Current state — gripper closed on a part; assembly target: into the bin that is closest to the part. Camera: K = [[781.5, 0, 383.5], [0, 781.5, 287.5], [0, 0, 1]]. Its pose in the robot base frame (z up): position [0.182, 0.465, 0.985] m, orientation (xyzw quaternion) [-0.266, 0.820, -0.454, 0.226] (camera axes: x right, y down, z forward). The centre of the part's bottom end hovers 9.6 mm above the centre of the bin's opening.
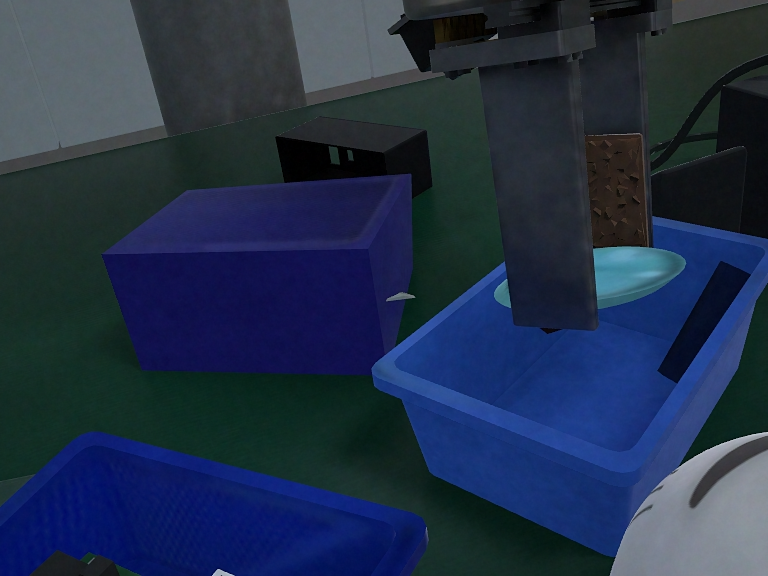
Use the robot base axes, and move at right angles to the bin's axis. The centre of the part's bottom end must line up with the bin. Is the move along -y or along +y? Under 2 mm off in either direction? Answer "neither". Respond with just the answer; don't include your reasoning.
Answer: -y
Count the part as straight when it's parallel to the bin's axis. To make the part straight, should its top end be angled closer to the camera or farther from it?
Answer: It should be angled closer to the camera.
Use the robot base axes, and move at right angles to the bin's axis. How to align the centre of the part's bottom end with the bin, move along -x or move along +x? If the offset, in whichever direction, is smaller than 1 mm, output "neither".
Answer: -x
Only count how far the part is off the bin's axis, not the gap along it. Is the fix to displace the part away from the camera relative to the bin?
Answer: Yes
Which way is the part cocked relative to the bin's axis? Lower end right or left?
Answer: right
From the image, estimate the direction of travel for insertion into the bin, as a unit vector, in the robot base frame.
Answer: [0.00, 0.00, -1.00]
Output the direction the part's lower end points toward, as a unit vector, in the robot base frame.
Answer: [-0.17, 0.12, -0.98]
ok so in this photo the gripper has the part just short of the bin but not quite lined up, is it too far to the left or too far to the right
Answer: too far to the left
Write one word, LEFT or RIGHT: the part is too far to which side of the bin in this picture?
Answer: LEFT
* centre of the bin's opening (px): x=597, y=305
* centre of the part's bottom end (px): x=582, y=283
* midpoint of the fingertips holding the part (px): x=588, y=289
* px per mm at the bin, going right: 2.9
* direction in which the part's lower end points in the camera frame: [0.18, 0.94, 0.29]
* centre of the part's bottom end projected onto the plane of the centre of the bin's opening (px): x=582, y=306
